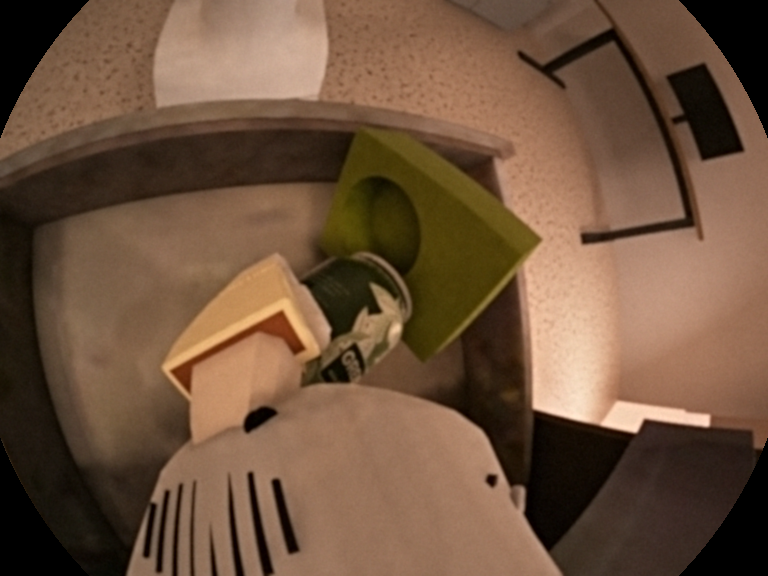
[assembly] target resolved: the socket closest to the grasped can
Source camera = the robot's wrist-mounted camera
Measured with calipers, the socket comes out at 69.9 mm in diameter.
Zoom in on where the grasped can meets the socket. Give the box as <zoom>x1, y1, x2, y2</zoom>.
<zoom>200, 160, 530, 490</zoom>
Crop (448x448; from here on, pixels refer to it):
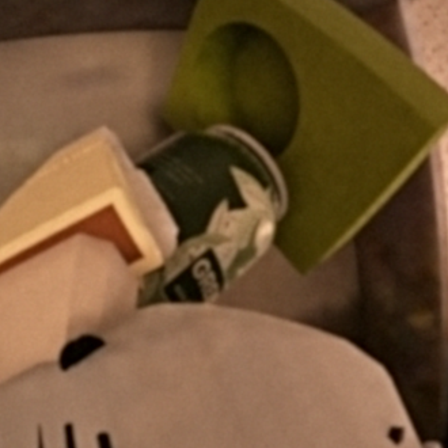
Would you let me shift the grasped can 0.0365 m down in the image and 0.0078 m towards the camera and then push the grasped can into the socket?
No. That move goes the wrong way. Swing the grasped can's rear end 13° up in the image and 6° towards the camera, pivoting on its leading end. Move the grasped can 0.0365 m up in the image and 0.0078 m towards the camera. Then guide it straight in.
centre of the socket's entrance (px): (239, 95)
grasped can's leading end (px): (241, 175)
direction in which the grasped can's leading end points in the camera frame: [0.65, -0.52, 0.55]
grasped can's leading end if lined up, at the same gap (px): (227, 98)
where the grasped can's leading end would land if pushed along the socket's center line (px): (253, 170)
